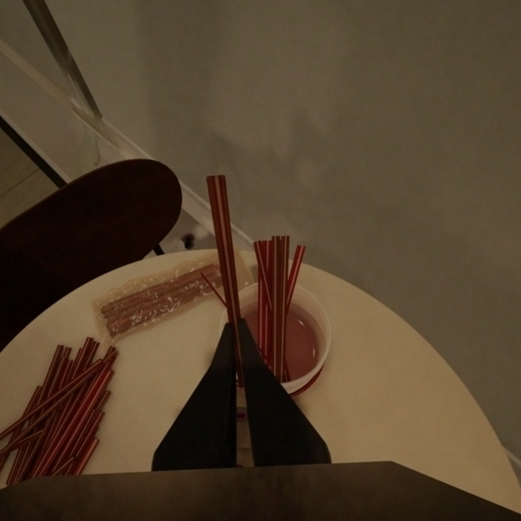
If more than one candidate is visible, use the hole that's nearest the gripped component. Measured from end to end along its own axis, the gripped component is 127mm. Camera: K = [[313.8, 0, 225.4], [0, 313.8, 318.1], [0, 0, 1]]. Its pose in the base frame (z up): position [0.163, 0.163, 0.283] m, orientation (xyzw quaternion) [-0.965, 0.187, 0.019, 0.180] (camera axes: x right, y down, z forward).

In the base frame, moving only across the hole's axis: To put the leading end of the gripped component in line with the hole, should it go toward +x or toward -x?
-x
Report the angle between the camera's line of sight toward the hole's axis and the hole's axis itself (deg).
22.4°
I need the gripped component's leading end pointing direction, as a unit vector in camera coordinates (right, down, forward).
[0.11, 0.68, 0.72]
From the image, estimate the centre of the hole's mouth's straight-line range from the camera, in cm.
21.3 cm
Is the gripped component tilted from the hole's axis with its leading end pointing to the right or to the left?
left
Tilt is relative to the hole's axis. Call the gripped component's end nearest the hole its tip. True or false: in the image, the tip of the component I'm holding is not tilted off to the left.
False
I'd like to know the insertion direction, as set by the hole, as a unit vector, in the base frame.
[-0.08, -0.31, -0.95]
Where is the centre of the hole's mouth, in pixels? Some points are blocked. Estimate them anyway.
(239, 415)
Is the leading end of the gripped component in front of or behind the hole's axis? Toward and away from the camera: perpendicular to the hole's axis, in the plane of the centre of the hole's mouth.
behind
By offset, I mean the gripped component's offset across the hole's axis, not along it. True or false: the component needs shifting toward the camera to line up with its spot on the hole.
True
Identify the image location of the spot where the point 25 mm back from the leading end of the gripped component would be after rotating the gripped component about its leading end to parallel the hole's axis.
(239, 365)
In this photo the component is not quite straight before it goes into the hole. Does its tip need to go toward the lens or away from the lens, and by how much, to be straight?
Away from the lens, 3.8°
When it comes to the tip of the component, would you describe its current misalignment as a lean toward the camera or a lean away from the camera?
Toward
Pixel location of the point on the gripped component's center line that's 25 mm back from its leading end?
(240, 362)
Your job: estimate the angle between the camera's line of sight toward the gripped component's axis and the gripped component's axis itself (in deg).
31.1°
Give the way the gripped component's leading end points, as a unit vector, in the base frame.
[-0.12, -0.37, -0.92]
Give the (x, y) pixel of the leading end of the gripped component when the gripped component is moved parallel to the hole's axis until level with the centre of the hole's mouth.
(246, 401)
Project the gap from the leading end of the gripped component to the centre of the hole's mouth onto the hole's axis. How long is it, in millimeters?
22 mm
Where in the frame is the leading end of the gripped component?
(243, 386)
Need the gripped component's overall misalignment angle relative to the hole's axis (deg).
4.2°
